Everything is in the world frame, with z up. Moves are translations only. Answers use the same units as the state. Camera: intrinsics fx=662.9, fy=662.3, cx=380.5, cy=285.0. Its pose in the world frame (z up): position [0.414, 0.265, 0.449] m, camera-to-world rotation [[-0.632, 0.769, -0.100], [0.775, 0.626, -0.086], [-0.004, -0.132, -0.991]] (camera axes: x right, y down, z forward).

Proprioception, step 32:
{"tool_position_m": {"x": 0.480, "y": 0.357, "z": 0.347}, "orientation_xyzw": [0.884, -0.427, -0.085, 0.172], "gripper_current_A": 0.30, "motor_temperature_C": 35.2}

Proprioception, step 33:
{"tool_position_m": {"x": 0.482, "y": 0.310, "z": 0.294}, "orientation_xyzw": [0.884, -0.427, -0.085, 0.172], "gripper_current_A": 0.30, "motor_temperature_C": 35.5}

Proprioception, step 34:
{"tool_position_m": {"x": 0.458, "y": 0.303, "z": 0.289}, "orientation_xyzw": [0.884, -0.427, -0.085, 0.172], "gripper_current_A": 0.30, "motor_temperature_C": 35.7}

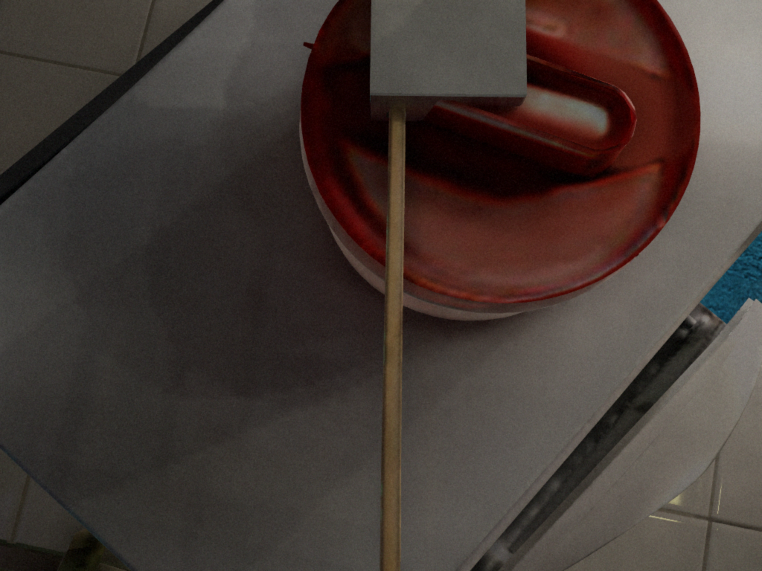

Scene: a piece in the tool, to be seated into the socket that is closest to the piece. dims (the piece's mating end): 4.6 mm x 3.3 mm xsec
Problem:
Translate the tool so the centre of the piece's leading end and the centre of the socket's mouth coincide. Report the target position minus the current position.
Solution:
{"x": -0.001, "y": -0.001, "z": -0.006}
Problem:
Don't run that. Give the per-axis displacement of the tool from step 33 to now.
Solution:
{"x": -0.024, "y": -0.007, "z": -0.005}
